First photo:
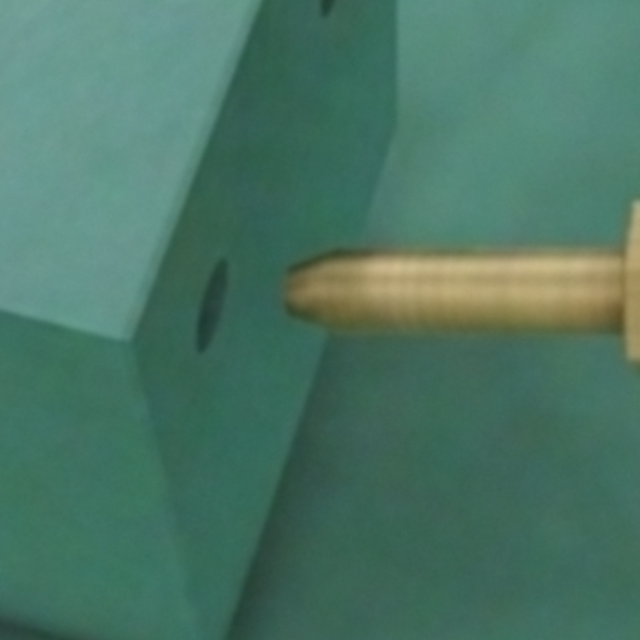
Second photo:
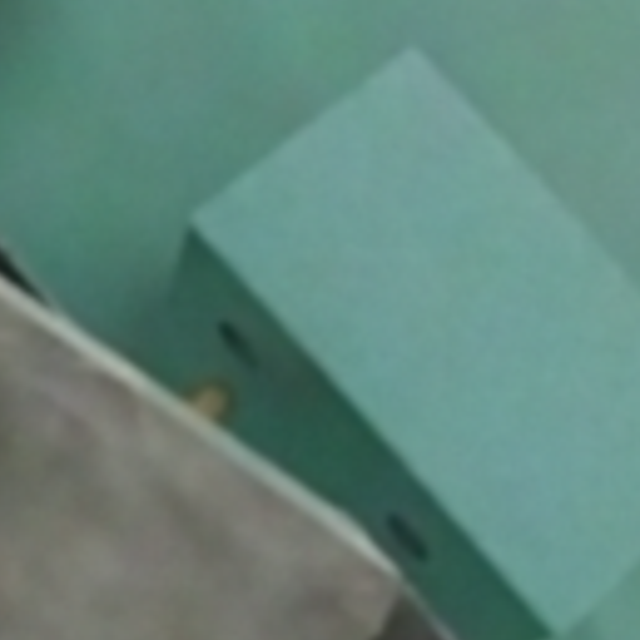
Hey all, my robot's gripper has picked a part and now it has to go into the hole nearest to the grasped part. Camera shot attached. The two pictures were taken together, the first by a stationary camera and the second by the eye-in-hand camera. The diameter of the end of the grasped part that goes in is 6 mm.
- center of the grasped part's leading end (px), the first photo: (291, 291)
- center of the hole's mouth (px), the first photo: (212, 305)
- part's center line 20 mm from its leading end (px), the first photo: (569, 291)
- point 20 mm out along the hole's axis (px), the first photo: (488, 375)
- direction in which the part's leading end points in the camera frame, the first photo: [-0.97, -0.01, 0.24]
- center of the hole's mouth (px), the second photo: (238, 345)
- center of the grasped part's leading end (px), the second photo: (223, 389)
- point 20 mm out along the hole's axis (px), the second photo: (109, 450)
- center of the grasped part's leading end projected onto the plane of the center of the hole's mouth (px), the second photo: (253, 364)
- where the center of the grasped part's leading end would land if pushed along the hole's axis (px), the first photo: (225, 274)
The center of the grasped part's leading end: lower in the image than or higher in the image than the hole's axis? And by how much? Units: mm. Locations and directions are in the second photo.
lower, 2.9 mm
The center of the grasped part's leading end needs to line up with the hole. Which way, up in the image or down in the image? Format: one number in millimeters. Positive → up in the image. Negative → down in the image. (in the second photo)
+2.9
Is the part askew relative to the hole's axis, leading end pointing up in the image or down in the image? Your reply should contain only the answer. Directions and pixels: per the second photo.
up
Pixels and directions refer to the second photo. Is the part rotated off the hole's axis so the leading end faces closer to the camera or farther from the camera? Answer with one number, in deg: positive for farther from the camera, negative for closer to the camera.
+15
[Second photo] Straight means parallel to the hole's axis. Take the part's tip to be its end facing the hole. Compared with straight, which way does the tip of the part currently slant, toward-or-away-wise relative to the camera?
Away from the camera
